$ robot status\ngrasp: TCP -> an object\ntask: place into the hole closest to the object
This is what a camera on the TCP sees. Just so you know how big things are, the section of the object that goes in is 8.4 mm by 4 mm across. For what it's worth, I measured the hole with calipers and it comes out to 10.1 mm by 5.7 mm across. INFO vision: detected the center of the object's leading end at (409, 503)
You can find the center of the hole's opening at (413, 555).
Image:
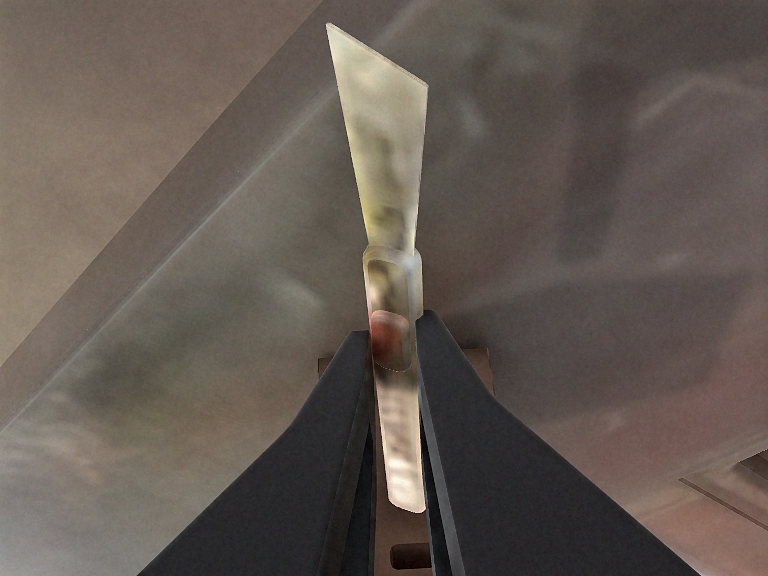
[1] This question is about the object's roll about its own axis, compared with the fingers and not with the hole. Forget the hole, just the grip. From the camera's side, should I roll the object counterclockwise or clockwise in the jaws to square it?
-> counterclockwise

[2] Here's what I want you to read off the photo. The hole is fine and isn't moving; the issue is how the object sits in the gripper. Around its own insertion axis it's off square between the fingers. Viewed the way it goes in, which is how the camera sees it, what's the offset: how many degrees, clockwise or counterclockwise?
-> 22 degrees clockwise

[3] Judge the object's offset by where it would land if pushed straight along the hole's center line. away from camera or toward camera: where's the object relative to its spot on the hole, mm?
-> away from camera, 5.5 mm

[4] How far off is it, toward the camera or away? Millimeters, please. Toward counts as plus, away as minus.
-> -5.5 mm

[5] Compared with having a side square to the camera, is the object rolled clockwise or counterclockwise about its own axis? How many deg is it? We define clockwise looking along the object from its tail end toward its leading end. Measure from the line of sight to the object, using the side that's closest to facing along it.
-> 24° clockwise

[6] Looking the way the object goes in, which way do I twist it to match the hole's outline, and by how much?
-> Counterclockwise, 23°

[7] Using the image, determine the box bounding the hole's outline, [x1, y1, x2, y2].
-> [389, 542, 437, 569]

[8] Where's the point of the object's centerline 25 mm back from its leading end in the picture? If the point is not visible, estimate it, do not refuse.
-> (404, 439)

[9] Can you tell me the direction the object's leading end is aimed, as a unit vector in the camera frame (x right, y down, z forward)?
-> [0.06, 0.67, 0.74]

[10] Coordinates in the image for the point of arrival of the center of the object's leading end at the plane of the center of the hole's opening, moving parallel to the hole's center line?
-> (411, 531)
